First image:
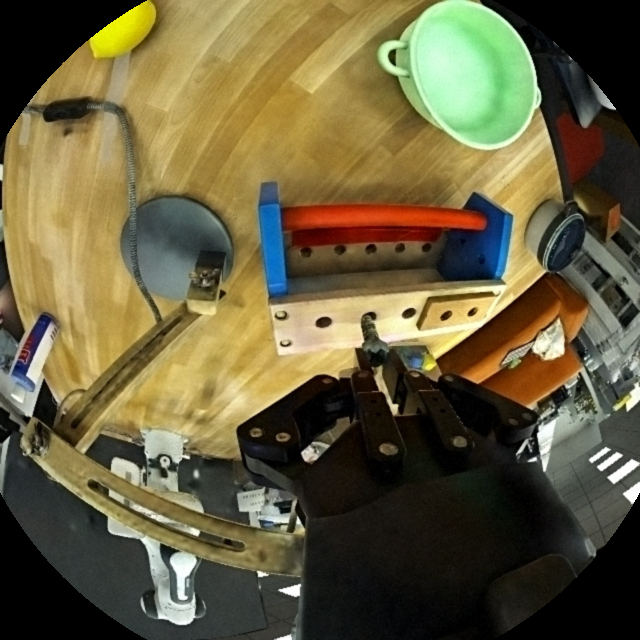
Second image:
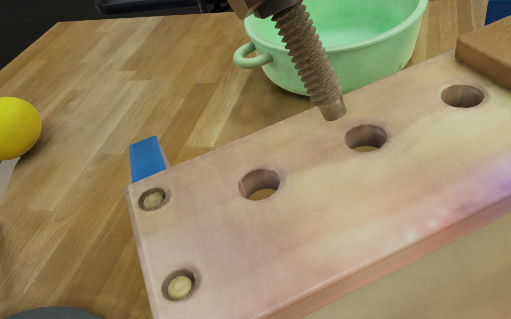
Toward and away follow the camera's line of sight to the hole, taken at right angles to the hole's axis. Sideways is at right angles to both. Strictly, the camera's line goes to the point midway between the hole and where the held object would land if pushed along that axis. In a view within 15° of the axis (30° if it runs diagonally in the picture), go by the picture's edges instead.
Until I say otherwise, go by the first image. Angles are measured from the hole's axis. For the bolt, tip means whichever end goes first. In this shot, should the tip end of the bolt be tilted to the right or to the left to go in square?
It should be tilted to the left.
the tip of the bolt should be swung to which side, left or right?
left
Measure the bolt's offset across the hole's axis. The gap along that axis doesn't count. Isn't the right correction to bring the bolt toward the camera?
No
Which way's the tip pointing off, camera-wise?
Away from the camera.
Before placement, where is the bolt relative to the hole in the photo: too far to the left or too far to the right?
It's too far to the left.
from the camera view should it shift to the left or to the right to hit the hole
to the right
